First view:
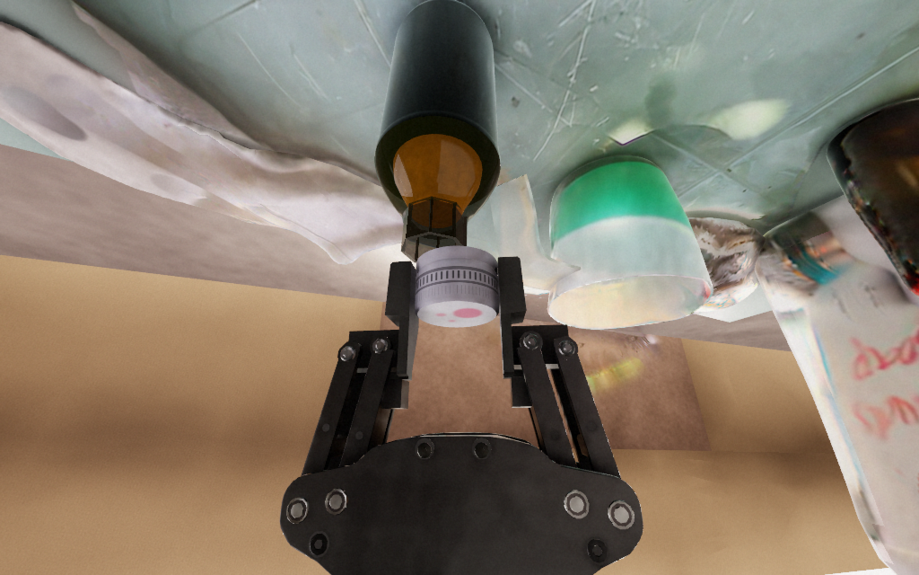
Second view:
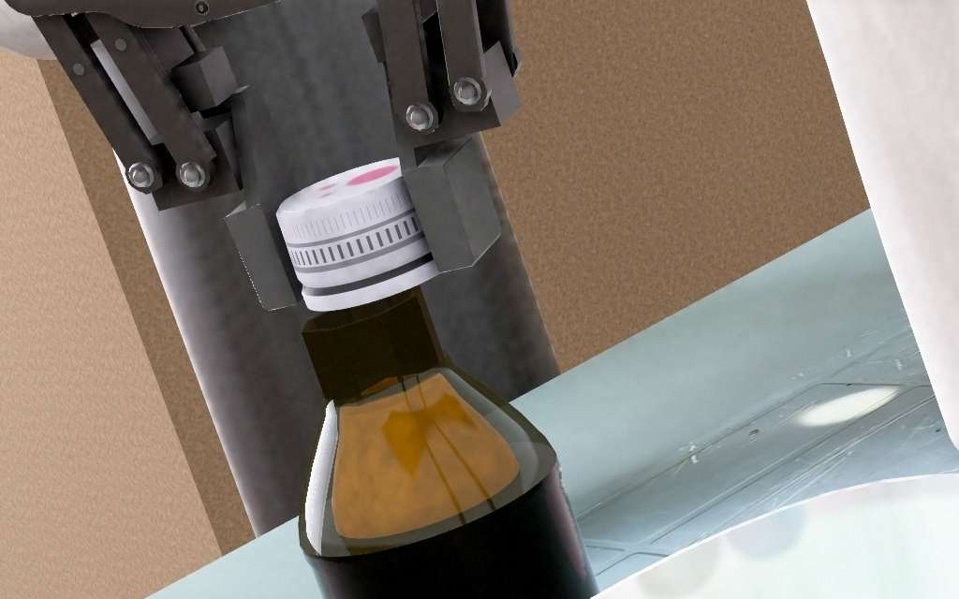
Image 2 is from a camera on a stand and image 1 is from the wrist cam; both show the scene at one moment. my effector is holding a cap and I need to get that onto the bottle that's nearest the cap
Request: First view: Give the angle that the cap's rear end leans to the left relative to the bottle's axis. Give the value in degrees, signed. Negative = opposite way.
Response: -1

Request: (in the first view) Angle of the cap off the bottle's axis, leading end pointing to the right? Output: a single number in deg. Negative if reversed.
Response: -1

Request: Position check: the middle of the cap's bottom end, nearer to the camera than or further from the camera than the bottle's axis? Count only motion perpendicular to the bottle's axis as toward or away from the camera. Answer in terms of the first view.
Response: Further

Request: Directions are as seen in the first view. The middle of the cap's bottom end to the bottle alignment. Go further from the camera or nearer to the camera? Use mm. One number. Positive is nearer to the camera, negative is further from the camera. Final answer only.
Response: 1.8

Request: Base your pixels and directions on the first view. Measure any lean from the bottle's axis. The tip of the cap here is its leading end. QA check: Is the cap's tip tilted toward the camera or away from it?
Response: The tip is tilted 2° toward the camera.
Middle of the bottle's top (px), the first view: (433, 251)
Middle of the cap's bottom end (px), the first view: (456, 266)
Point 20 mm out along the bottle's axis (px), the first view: (430, 302)
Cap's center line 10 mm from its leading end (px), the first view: (456, 292)
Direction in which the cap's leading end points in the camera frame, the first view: [0.00, -0.91, 0.40]
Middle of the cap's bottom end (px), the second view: (383, 279)
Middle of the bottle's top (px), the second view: (360, 308)
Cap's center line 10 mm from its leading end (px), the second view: (365, 227)
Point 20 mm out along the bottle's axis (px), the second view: (324, 206)
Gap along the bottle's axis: 5.0 mm
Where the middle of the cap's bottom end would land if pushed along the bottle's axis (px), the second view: (392, 305)
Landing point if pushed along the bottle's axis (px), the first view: (457, 254)

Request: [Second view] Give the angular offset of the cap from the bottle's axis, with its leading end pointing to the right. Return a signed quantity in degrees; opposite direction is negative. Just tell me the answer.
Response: 0
